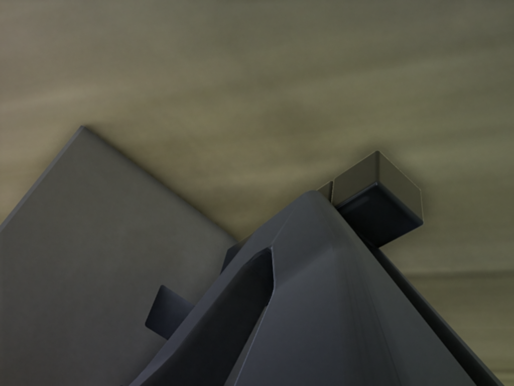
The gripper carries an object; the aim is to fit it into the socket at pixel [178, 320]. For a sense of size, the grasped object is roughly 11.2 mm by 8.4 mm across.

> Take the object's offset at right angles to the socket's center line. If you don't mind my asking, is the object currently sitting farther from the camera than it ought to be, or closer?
farther

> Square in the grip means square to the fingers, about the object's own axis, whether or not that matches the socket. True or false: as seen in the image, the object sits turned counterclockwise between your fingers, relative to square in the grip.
True

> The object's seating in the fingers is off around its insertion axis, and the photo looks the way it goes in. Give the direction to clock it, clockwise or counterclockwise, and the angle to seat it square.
clockwise, 5°

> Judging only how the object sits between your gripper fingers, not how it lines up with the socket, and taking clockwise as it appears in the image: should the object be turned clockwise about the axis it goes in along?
Yes
